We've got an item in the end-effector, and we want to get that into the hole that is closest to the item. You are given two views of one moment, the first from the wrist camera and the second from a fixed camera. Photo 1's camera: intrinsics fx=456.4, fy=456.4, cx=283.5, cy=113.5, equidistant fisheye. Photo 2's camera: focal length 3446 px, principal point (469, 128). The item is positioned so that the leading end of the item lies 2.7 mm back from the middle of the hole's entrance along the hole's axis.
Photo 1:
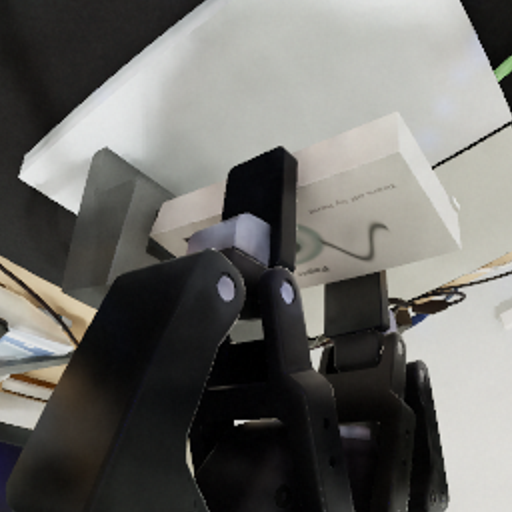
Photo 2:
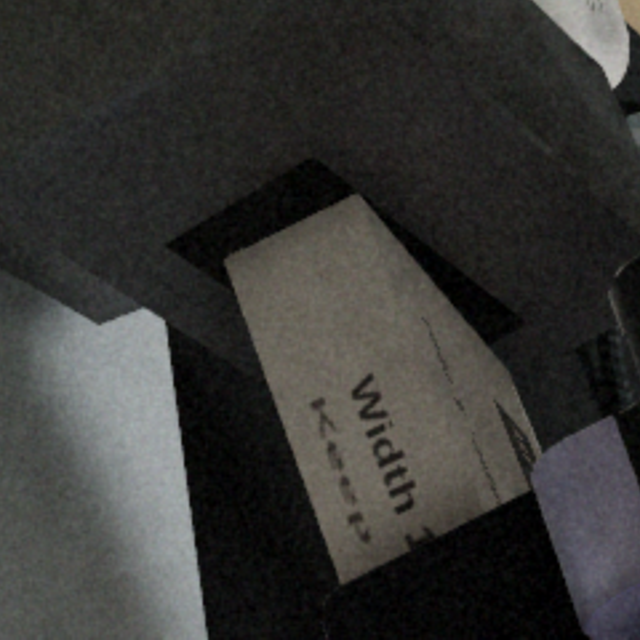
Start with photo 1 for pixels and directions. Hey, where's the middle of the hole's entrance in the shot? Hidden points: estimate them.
(200, 259)
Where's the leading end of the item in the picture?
(200, 255)
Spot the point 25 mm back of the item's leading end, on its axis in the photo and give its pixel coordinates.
(249, 242)
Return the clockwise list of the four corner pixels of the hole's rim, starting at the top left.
(157, 208), (244, 264), (239, 303), (145, 252)
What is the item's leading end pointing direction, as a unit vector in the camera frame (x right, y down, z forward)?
[-0.81, 0.36, 0.46]
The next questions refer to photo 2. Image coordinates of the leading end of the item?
(372, 316)
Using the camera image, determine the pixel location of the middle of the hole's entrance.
(355, 286)
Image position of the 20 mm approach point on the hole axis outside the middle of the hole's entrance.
(413, 438)
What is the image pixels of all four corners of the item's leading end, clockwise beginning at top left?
(222, 257), (357, 189), (508, 368), (386, 428)
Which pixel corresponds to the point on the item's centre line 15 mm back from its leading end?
(416, 430)
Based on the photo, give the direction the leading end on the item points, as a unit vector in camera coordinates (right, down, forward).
[-0.33, -0.78, 0.53]
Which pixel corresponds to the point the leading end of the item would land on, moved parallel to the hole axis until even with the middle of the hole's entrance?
(365, 296)
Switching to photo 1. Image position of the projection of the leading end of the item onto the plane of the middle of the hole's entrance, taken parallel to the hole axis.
(195, 256)
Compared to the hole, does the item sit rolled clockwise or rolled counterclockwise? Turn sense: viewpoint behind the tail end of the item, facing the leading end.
Clockwise
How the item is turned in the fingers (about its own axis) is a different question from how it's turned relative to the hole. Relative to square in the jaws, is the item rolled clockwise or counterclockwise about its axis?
Clockwise
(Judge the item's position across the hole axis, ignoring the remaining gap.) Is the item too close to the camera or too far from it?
Too close
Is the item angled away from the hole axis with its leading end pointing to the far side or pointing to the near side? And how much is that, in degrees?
0°
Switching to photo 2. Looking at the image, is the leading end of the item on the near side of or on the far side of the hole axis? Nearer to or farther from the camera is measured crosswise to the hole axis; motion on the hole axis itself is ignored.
Far side
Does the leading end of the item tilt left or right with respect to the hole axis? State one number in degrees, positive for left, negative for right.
0
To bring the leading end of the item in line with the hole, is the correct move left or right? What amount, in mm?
0.6 mm left
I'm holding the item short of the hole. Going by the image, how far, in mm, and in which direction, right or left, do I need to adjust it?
0.6 mm, left
